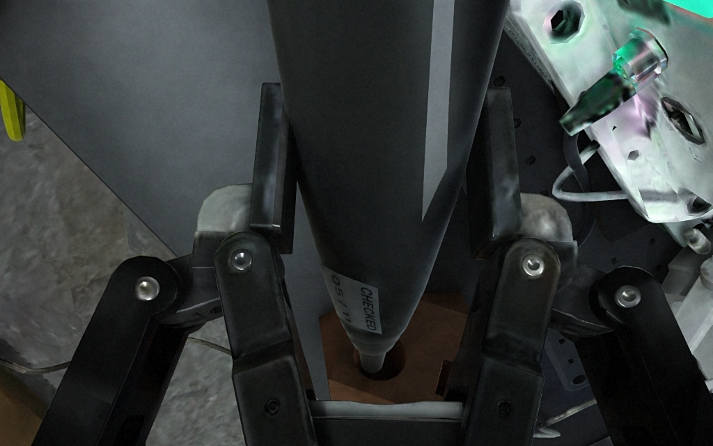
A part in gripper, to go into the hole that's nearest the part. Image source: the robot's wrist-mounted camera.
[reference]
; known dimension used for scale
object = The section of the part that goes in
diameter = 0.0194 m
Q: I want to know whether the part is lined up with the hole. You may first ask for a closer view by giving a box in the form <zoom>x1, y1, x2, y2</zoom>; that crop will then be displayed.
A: <zoom>300, 250, 480, 430</zoom>
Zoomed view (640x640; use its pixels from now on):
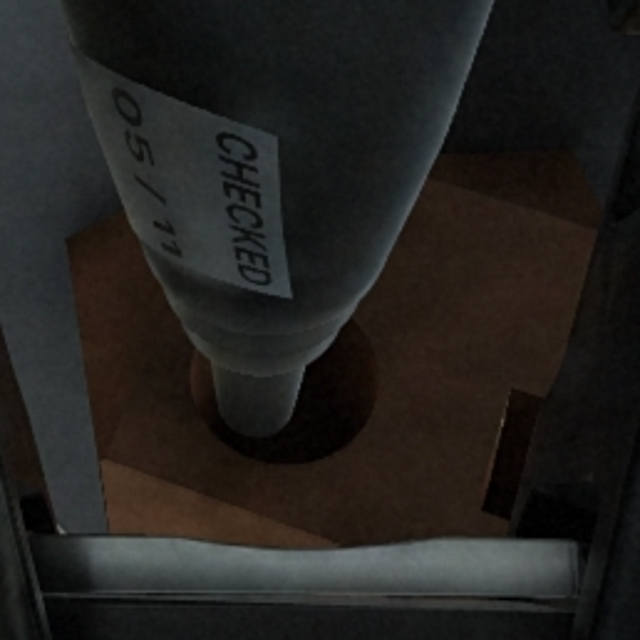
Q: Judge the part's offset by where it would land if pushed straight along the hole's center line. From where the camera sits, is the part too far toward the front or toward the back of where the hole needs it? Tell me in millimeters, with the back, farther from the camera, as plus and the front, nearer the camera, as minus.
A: -5.3 mm
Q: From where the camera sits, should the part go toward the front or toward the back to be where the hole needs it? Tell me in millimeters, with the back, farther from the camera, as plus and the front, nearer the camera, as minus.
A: +5.3 mm
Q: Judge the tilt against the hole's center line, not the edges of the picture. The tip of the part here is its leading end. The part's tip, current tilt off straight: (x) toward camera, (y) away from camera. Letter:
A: y
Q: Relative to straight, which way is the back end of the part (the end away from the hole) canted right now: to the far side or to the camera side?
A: Camera side
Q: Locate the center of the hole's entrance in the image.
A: (284, 375)
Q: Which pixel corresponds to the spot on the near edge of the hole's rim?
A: (282, 464)
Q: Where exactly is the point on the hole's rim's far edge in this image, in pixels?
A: (286, 291)
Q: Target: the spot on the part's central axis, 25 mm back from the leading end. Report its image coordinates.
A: (258, 316)
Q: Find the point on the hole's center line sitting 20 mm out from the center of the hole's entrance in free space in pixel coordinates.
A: (287, 300)
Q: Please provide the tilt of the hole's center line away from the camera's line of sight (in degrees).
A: 27
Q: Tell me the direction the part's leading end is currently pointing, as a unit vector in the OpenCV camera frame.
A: [0.01, 0.62, 0.79]
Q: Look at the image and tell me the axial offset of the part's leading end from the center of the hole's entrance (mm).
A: 2.9
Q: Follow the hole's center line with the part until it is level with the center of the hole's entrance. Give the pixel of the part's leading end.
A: (256, 411)
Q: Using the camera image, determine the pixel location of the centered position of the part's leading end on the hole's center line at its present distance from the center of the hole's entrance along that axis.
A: (284, 364)
